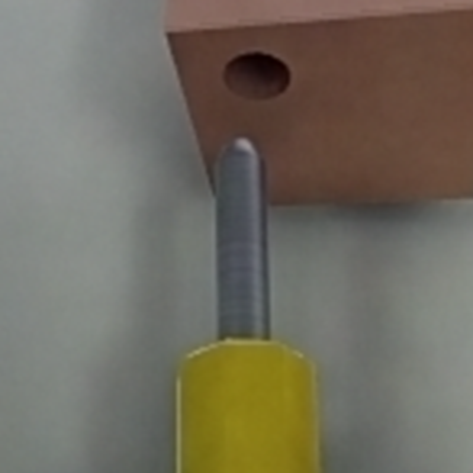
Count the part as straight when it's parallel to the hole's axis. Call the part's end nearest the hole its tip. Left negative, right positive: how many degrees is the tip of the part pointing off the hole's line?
-5°

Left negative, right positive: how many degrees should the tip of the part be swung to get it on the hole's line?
5°

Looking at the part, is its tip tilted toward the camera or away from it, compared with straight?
away

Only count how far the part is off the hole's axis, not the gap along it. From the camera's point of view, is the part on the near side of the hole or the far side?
The far side.

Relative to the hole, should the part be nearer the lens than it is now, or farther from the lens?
Nearer

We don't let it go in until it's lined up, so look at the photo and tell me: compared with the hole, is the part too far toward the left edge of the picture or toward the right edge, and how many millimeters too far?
Toward the left edge, 1 mm

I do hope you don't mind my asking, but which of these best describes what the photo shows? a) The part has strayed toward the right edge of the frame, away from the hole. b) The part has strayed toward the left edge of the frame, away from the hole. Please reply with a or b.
b
